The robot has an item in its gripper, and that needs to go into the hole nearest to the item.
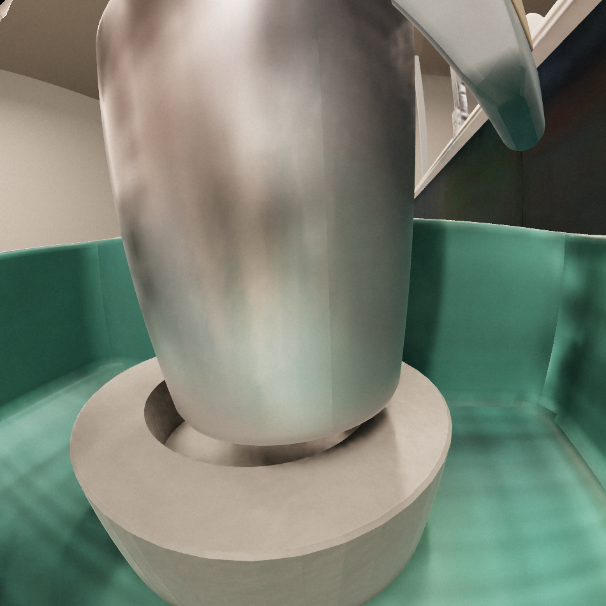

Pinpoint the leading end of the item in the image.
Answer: (287, 393)
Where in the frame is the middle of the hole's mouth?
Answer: (255, 391)
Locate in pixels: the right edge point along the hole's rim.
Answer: (365, 382)
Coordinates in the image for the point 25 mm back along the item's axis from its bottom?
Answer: (272, 269)
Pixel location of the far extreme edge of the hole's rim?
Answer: (257, 352)
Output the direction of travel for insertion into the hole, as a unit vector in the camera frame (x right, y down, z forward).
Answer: [0.01, 0.97, 0.24]
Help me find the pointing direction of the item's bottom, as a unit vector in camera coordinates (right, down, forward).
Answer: [0.10, 0.98, 0.15]
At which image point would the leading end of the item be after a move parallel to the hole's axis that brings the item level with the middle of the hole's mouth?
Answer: (288, 410)
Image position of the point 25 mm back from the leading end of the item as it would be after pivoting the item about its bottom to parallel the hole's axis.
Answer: (282, 269)
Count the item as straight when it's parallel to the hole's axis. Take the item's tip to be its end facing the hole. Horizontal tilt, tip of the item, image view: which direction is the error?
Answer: Right
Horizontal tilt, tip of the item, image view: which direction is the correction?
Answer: Left
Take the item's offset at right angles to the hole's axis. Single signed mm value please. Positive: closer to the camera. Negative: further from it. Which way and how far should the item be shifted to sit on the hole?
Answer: -10
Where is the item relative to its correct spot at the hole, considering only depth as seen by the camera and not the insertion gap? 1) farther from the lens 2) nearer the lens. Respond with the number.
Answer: 2
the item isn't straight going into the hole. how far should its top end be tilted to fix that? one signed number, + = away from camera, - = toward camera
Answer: -6.1°
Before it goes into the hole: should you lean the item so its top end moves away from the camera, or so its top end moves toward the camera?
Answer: toward
